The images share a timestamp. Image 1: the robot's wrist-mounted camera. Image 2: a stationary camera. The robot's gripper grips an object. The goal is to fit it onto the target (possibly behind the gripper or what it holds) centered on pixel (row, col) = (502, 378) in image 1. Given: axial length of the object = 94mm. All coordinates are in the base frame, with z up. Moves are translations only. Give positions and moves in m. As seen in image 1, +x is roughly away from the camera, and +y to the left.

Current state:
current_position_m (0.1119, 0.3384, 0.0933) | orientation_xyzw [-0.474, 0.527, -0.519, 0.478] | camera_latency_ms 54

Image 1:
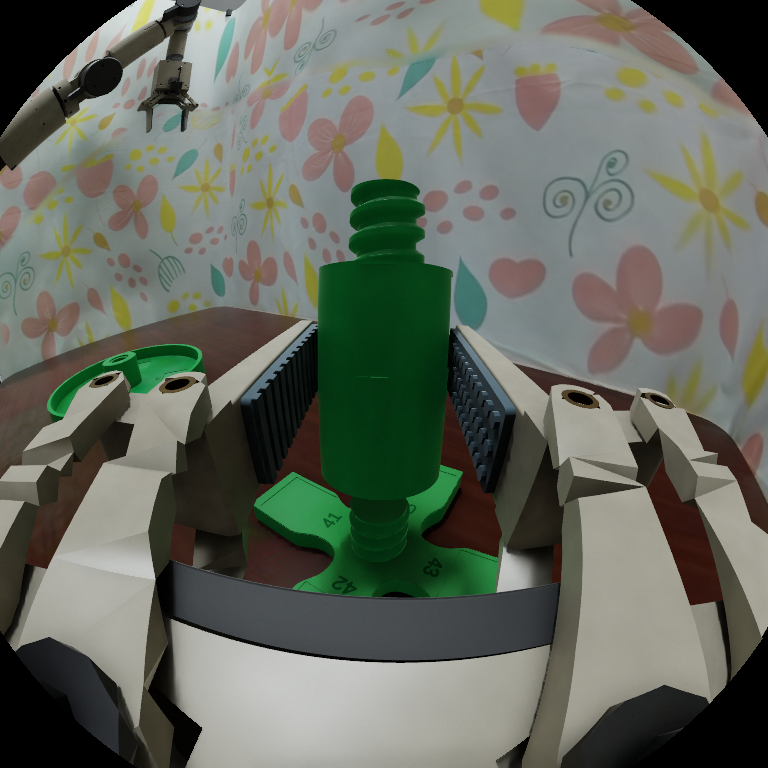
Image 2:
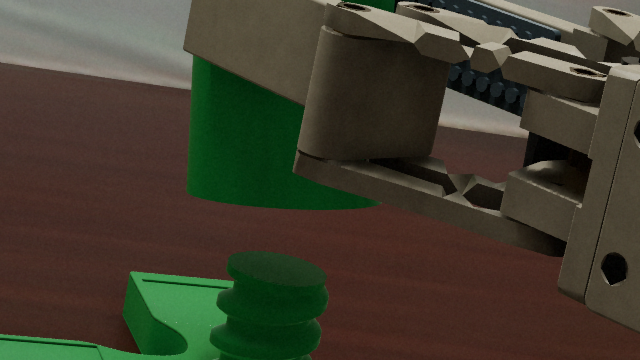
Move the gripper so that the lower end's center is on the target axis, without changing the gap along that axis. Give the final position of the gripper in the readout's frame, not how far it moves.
(0.1094, 0.3391, 0.0933)
